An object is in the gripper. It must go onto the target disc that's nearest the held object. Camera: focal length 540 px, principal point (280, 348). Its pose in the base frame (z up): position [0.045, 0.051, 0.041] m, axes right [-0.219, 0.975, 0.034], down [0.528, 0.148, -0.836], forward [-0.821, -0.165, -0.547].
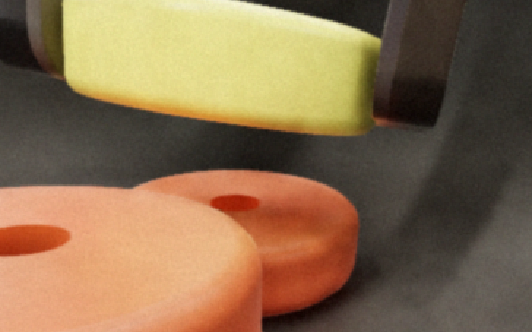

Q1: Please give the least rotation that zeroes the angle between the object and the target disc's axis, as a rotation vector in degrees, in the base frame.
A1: [4, 8, 0]
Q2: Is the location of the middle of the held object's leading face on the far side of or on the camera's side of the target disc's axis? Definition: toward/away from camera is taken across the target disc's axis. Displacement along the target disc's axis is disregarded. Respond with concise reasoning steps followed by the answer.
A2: Leading end at (225, 112), target disc at (236, 199)
Gap along the axis ≈ 13.2 mm
Pushed straight on, it lands at (227, 214)
Its miss has a component of 15.0 px towards the camera
Scale that way ≈ 2.28 px/mm
Offset = 15.0 / 2.28 = 6.6 mm
Answer: camera's side
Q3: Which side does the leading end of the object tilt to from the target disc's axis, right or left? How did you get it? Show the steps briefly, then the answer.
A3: Leading end at (225, 112)
10 mm back along its center line: (233, 21)
If it were straight, that would be at (223, 19)
The difference has a component of 10.0 px right
At about 8.59 px/mm, that's 10.0 / 8.59 = 1.2 mm
Its top leans asin(1.2 / 10) = 7° that way, so its leading end points left
Answer: left
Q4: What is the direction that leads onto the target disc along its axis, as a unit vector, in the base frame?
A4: [0.00, 0.00, -1.00]
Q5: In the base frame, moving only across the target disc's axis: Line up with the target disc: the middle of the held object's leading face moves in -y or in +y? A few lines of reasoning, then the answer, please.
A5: Move right ≈ 1.3 mm, along [-0.30, 0.96, 0.00]
Move away from the camera ≈ 6.6 mm, along [-0.96, -0.30, 0.00]
y: 1.3 × 0.96 + 6.6 × -0.3 = -0.7 mm
Answer: -y
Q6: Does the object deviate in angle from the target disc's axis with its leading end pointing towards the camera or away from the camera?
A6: towards
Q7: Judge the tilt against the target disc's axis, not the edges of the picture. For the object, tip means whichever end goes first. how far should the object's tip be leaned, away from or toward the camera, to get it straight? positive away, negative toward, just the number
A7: +7°
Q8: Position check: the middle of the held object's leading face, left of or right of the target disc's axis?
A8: left
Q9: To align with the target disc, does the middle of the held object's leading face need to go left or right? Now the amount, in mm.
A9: right, 1.3 mm
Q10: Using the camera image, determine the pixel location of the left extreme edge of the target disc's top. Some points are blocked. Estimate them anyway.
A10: (112, 198)
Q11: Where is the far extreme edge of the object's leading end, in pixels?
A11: (224, 105)
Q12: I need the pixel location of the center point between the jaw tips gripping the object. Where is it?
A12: (224, 114)
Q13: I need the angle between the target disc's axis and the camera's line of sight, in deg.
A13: 72°
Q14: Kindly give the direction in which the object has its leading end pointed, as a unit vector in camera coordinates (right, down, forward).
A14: [-0.14, 0.89, 0.43]
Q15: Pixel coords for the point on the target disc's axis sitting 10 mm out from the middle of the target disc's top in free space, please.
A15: (235, 128)
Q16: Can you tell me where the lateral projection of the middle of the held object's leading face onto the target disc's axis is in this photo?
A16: (235, 103)
